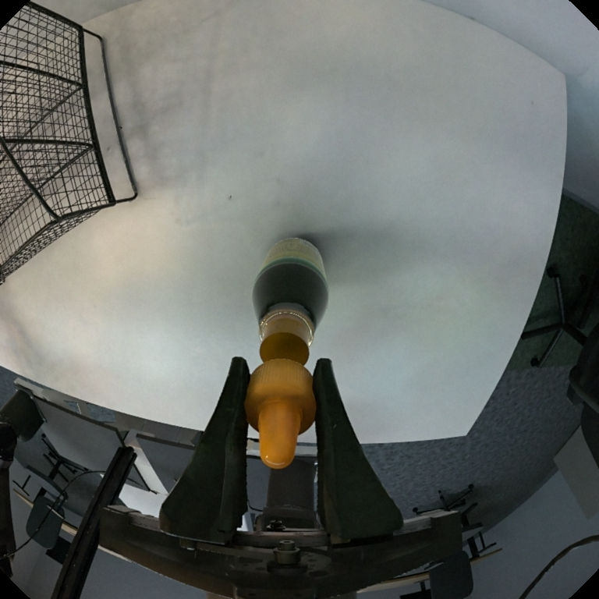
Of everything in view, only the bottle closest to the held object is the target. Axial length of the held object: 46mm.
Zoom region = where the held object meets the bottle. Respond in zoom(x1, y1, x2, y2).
zoom(150, 250, 390, 490)
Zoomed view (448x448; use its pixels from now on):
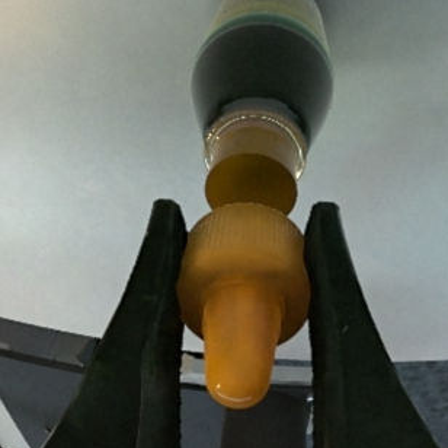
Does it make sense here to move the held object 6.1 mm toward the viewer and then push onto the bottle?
Not yet. Swing the held object's tail end 10 deg away from the viewer, pivoting on its leading end. Then make that move, and push it straight on.
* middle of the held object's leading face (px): [246, 257]
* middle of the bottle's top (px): [250, 193]
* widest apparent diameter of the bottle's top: 94 px
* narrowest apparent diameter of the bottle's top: 76 px
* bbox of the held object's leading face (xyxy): [184, 202, 309, 305]
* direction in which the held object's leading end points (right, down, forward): [-0.02, -0.26, 0.97]
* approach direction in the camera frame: [0.01, -0.41, 0.91]
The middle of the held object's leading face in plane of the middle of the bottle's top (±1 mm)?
no
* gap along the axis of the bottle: 18.7 mm
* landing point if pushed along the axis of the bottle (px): [250, 211]
